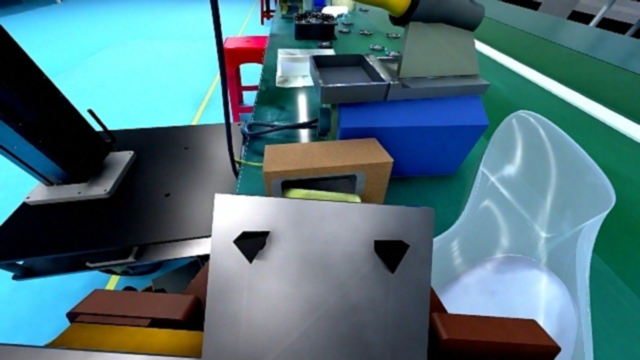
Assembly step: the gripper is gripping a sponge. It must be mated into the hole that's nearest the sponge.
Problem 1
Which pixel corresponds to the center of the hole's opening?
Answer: (319, 187)
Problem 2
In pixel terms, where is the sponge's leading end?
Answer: (321, 198)
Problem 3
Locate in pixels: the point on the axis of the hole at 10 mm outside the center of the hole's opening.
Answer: (321, 195)
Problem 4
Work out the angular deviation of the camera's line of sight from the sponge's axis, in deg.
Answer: 41
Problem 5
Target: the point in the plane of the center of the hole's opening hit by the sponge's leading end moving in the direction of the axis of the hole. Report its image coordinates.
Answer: (319, 189)
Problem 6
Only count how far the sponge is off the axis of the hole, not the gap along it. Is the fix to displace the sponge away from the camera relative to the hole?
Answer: No
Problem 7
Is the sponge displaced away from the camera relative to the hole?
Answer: Yes
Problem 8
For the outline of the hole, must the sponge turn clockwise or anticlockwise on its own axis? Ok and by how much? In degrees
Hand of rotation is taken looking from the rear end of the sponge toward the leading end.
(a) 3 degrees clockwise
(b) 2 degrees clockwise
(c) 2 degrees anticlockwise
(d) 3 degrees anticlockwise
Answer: d
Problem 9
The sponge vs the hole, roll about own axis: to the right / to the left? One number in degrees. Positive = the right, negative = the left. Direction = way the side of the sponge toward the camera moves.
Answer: +3
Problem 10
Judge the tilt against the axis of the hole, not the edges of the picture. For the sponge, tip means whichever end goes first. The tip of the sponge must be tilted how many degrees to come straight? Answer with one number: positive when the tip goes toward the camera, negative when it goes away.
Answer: +3°
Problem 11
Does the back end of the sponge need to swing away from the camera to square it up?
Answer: Yes
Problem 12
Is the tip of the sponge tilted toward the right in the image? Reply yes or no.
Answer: yes
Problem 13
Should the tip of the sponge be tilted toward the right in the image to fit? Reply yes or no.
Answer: no
